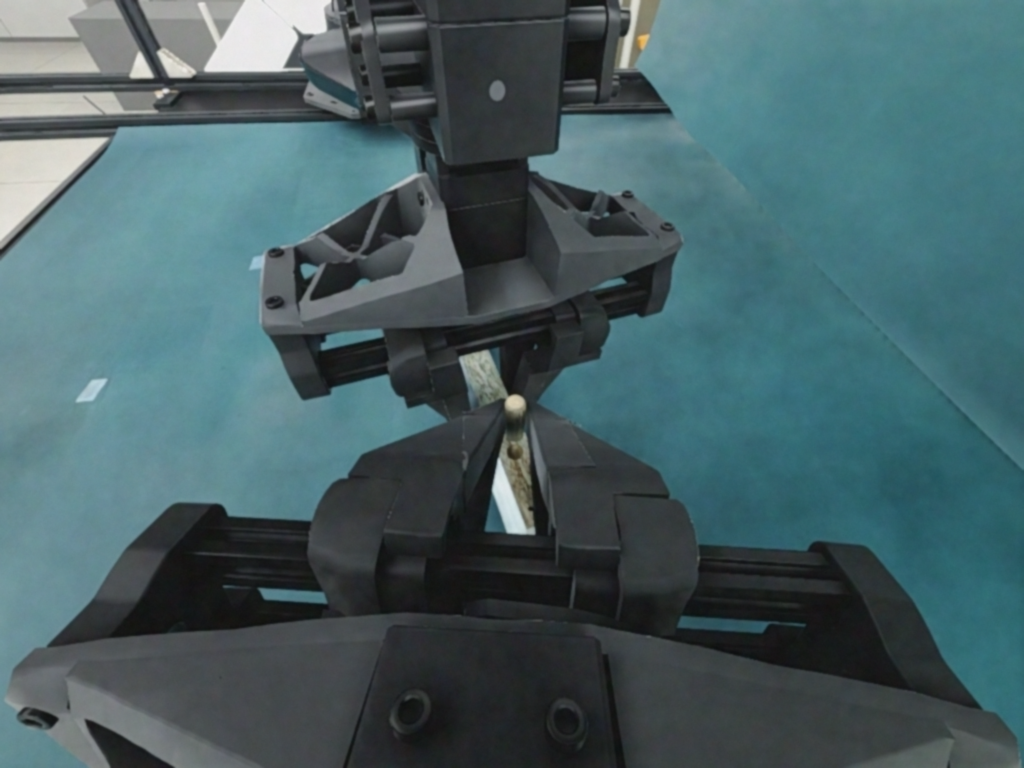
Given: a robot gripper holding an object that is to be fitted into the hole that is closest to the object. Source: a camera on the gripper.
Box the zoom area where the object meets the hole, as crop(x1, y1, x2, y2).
crop(470, 400, 580, 510)
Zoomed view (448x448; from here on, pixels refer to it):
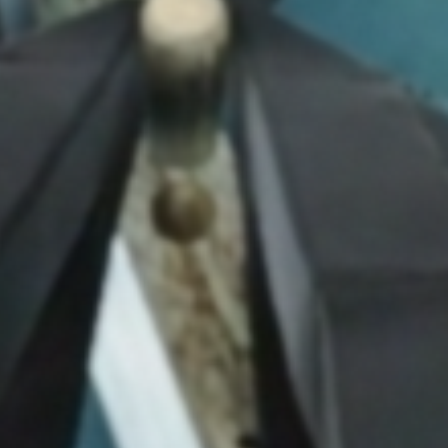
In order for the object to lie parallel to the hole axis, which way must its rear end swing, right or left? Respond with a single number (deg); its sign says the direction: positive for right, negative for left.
1.3
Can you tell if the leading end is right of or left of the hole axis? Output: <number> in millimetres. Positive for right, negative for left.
-1
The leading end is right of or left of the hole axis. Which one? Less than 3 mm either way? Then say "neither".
neither
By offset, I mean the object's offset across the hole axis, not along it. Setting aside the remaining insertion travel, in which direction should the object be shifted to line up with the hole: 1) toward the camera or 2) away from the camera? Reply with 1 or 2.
2
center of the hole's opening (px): (183, 210)
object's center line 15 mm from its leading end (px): (184, 65)
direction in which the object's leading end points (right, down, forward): [-0.01, 0.63, 0.78]
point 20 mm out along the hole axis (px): (191, 112)
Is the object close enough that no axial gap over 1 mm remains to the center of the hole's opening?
no
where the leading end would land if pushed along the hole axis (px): (176, 229)
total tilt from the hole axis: 1.3 degrees
